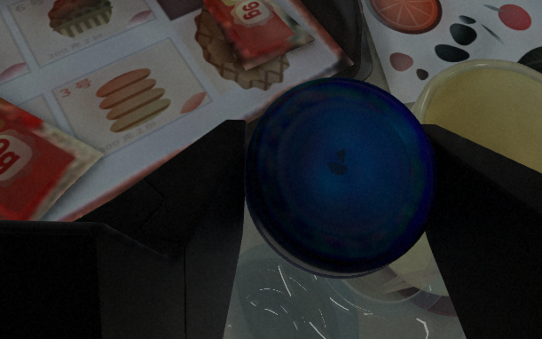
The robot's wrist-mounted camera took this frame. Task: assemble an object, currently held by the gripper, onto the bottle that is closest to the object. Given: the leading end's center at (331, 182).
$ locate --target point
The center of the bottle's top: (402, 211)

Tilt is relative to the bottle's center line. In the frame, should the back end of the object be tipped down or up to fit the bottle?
up

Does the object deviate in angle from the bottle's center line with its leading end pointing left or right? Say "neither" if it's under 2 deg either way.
Right
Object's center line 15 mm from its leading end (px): (342, 166)
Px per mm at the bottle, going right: 4.6
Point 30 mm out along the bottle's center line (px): (462, 156)
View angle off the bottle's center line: 27 deg
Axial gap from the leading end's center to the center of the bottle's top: 14.2 mm
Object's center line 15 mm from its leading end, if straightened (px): (352, 151)
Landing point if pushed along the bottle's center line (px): (314, 207)
